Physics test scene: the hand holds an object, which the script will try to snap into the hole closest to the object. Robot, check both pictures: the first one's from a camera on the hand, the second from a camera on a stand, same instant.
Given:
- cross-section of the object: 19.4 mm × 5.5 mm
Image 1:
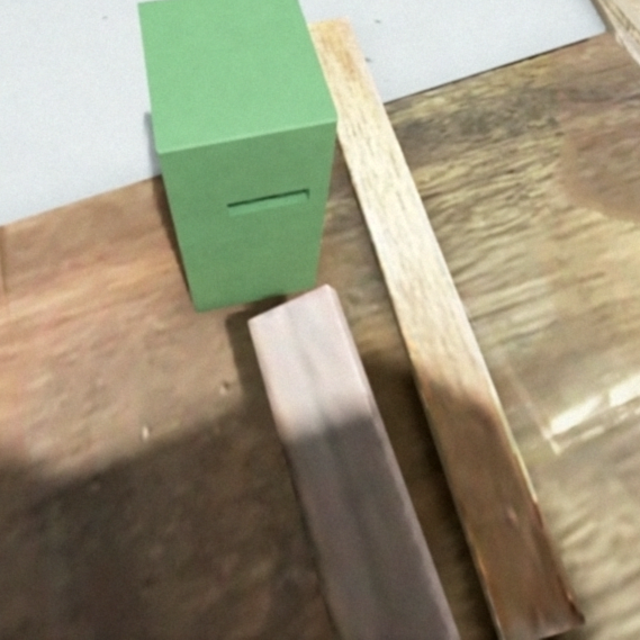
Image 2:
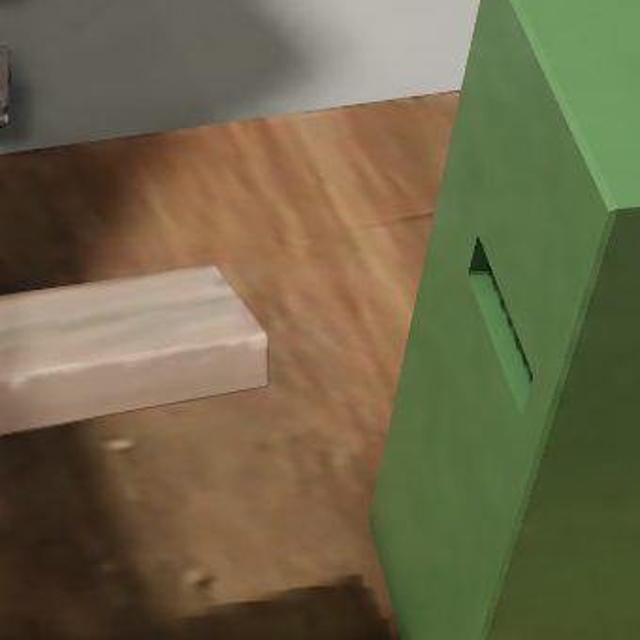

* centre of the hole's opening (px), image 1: [268, 202]
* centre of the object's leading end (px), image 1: [290, 304]
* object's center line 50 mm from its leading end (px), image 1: [379, 587]
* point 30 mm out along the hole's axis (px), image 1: [298, 326]
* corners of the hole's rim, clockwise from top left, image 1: [226, 204], [309, 187], [308, 200], [228, 216]
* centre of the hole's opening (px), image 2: [499, 323]
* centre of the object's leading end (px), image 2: [243, 322]
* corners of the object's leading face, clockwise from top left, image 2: [216, 262], [269, 333], [272, 388], [219, 313]
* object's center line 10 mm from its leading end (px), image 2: [135, 340]
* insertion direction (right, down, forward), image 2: [0.89, -0.06, 0.44]
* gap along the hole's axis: 26 mm
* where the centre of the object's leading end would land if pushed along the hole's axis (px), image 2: [501, 298]
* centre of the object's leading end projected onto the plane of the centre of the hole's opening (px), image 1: [265, 197]
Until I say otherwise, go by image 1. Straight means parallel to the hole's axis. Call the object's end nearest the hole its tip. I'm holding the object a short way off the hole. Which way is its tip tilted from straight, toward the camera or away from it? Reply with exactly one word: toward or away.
toward
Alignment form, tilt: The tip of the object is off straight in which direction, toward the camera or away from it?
The tip is off straight by 2° toward the camera.
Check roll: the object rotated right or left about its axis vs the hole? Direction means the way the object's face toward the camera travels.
left
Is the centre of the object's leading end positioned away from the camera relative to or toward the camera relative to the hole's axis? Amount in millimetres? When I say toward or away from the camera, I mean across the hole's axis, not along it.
toward, 3 mm
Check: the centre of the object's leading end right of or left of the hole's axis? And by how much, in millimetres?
0 mm
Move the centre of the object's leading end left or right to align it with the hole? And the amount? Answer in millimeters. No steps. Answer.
0 mm
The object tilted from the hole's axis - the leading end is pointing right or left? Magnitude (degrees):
left, 4°
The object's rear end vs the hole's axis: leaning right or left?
right
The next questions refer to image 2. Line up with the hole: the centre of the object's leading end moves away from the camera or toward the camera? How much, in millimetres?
away, 2 mm
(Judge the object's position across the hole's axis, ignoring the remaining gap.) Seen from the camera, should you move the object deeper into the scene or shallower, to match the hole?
Deeper
